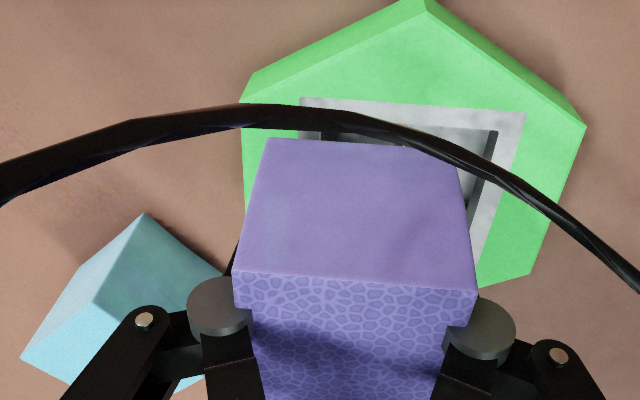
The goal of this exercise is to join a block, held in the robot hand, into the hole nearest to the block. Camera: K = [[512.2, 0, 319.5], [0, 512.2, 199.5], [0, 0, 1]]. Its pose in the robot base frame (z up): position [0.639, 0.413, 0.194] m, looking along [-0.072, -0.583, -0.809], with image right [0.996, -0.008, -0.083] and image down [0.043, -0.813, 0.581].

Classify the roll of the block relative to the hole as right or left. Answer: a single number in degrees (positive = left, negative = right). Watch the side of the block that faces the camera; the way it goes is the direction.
0.0
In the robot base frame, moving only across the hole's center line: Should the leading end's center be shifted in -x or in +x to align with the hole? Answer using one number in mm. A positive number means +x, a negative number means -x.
17.5
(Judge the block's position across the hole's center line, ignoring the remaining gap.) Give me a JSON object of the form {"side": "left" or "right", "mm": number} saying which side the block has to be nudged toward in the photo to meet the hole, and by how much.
{"side": "right", "mm": 17.2}
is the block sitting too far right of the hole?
no
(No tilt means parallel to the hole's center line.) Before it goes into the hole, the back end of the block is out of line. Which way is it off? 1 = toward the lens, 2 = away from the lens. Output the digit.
2
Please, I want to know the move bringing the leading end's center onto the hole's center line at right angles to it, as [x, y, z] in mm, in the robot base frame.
[17.5, -4.0, 0.0]
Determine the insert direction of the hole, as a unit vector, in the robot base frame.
[0.00, 0.00, -1.00]
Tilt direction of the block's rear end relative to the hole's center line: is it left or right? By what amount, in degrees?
left, 0.1°
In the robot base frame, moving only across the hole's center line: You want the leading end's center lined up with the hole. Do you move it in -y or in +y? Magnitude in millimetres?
-y, 4.0 mm
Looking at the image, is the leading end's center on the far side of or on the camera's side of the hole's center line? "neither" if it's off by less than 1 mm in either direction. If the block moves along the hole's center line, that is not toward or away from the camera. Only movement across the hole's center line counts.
camera's side
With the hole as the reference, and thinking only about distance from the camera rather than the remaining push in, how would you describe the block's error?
Closer to the camera than the target
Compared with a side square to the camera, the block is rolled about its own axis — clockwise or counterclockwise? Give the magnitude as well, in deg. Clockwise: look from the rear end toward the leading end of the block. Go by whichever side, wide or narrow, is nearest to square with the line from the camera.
clockwise, 2.2°
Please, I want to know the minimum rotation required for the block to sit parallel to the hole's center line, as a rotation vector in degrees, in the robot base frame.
[-4, 0, 0]
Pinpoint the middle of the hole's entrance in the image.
(397, 195)
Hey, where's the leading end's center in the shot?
(352, 211)
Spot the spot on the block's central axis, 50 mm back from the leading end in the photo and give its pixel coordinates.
(346, 323)
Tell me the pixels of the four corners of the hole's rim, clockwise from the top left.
(319, 117), (499, 130), (463, 262), (314, 249)
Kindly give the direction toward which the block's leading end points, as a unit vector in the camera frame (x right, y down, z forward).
[0.08, -0.63, 0.77]
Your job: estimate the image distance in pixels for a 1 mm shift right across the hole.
2.6
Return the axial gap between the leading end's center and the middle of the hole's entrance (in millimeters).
16.9 mm
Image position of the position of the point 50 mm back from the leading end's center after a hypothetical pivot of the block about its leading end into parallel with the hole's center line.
(346, 316)
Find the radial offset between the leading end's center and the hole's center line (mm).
17.9 mm
